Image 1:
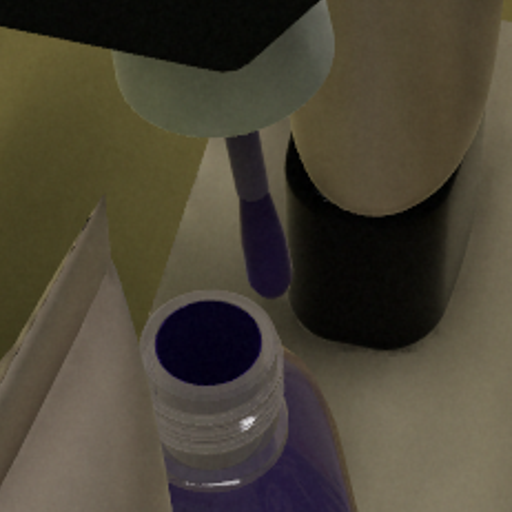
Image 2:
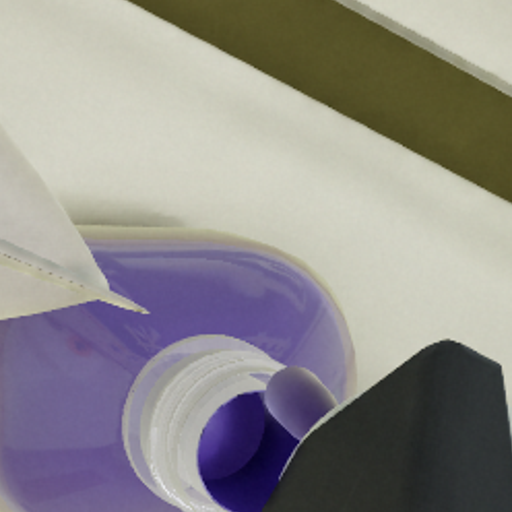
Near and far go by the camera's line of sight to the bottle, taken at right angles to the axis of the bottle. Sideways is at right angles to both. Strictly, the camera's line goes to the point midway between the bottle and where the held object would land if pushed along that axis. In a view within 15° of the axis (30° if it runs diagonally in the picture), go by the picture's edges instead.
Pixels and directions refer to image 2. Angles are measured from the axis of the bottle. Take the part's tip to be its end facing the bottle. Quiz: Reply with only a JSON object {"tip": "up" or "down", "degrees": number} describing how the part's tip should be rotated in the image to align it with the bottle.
{"tip": "down", "degrees": 7}

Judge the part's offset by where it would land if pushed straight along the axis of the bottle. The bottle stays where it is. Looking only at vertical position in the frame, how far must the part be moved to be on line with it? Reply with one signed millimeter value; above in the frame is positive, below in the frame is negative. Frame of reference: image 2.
-5 mm

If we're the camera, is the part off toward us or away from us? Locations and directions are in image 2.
toward us

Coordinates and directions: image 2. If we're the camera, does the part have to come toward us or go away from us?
away from us
